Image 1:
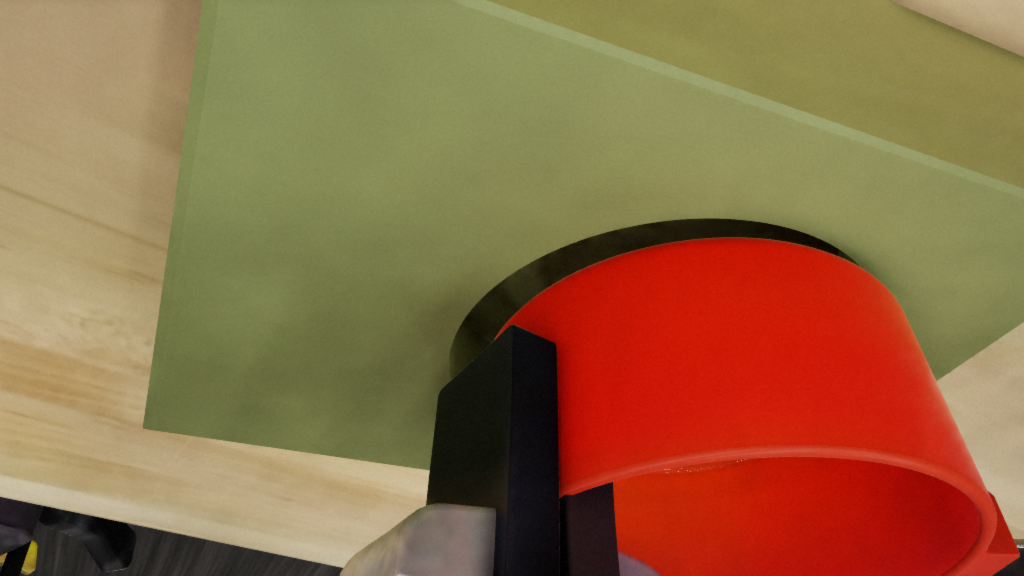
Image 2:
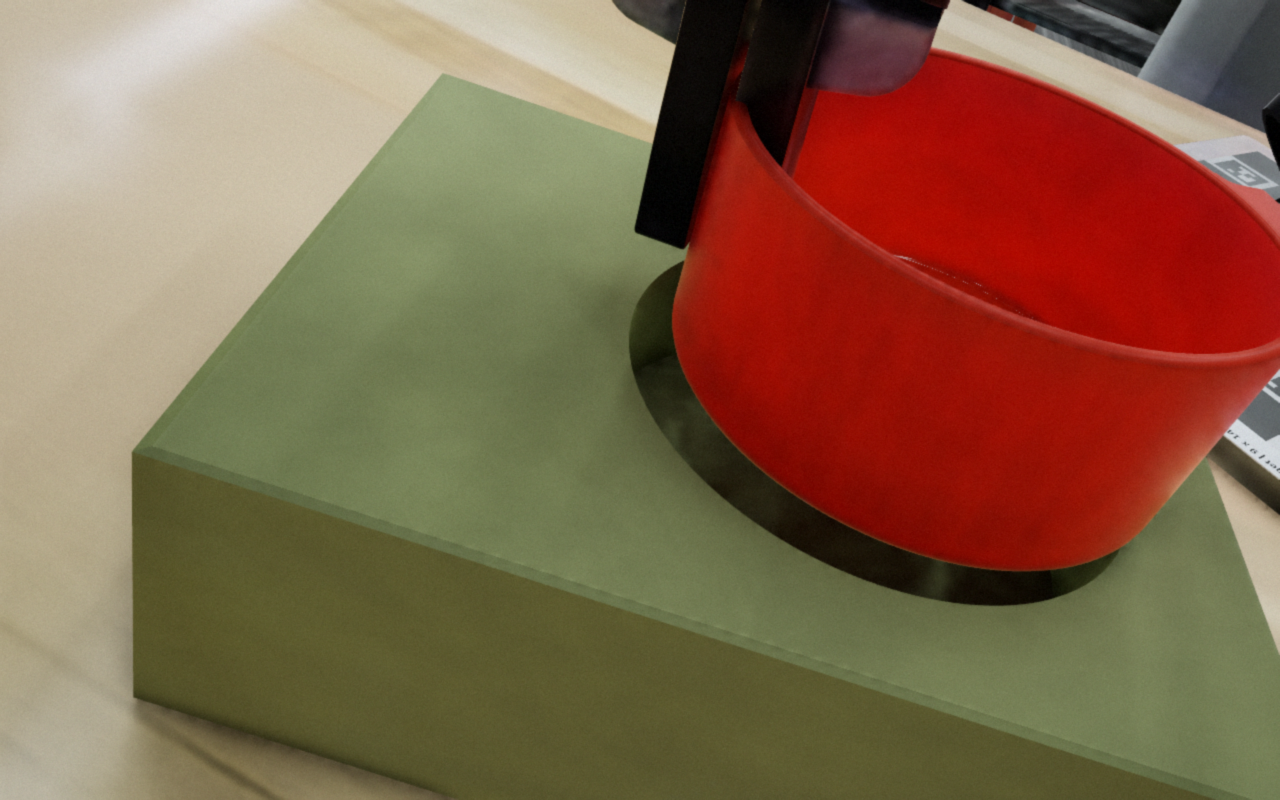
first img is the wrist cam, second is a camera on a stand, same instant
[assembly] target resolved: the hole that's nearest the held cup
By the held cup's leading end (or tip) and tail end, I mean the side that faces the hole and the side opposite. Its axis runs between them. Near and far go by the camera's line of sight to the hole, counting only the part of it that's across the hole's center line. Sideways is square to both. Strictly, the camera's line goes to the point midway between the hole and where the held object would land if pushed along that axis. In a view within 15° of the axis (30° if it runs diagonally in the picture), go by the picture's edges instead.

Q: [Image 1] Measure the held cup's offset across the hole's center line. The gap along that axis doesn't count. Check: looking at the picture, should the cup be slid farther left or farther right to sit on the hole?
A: Farther left
